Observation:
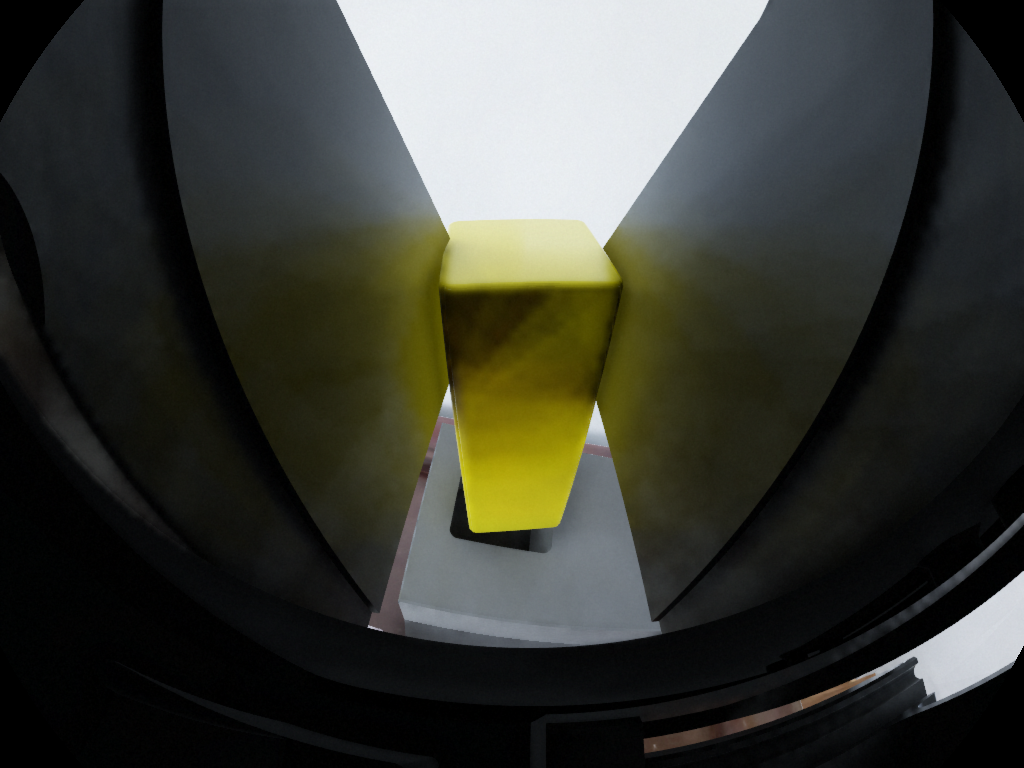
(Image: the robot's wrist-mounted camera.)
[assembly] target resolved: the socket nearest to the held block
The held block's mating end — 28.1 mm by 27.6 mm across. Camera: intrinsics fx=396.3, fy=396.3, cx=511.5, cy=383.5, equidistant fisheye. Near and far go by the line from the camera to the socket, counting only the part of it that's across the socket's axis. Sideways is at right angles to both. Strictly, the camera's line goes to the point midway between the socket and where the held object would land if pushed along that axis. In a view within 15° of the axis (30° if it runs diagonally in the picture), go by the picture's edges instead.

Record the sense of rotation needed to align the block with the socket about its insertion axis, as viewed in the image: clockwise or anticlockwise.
clockwise
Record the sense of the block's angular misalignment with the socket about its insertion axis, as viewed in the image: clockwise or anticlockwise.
anticlockwise
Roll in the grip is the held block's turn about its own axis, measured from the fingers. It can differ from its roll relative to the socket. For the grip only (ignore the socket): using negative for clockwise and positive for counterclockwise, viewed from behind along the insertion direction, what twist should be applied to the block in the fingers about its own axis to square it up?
-7°
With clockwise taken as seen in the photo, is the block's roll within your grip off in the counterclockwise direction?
Yes
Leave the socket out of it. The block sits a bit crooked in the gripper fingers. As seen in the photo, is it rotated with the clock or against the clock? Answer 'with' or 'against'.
against
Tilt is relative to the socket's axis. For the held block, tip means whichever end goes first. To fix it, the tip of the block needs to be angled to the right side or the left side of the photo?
It needs to be angled to the left side.
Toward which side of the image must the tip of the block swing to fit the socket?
Left
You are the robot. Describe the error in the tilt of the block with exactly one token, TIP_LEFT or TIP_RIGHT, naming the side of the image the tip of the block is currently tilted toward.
TIP_RIGHT
